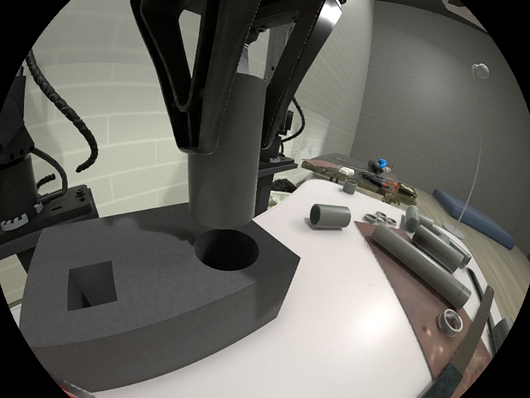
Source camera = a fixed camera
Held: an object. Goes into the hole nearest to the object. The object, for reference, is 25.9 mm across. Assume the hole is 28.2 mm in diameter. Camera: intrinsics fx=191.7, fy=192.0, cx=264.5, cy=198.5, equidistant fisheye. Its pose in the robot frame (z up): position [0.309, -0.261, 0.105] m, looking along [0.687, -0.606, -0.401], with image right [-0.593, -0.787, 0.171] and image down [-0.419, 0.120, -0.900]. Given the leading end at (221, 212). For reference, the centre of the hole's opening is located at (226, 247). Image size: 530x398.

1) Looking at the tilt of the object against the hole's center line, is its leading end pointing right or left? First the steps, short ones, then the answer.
Leading end at (221, 212)
30 mm back along its center line: (224, 136)
If it were straight, that would be at (230, 137)
The difference has a component of 5.7 px left
At about 2.83 px/mm, that's 5.7 / 2.83 = 2.0 mm
Its tail end leans asin(2.0 / 30) = 4° that way, so its leading end points right
So: right
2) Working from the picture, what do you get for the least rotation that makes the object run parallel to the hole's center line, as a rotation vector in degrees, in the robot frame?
[2, -4, 0]
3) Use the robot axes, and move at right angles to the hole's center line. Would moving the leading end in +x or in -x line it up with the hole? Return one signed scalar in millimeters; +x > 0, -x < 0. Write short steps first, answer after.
Move right ≈ 3.0 mm, along [-0.49, -0.87, 0.00]
Move away from the camera ≈ -3.6 mm, along [0.87, -0.49, 0.00]
x: 3.0 × -0.49 + -3.6 × 0.87 = -4.6 mm
So: -4.6
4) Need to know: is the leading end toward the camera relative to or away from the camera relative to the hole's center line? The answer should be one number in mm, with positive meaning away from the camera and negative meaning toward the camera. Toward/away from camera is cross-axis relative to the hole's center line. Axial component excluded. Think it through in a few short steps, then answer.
Leading end at (221, 212), hole at (226, 247)
Gap along the axis ≈ 14.7 mm
Pushed straight in, it lands at (220, 241)
Its miss has a component of 5.1 px away from the camera
Scale that way ≈ 1.43 px/mm
Offset = 5.1 / 1.43 = 3.6 mm
So: 3.6
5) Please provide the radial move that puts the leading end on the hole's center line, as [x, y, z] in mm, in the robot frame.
[-4.6, -0.9, 0.0]
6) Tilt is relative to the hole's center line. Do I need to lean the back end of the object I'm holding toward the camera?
Yes.
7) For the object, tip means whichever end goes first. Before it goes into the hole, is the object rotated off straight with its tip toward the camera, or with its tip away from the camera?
It's rotated with its tip toward the camera.
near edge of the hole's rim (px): (225, 271)
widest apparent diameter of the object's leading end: 64 px
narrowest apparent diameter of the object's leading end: 30 px
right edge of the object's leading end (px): (254, 213)
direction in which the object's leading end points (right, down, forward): [-0.10, 0.92, 0.38]
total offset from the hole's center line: 4.7 mm
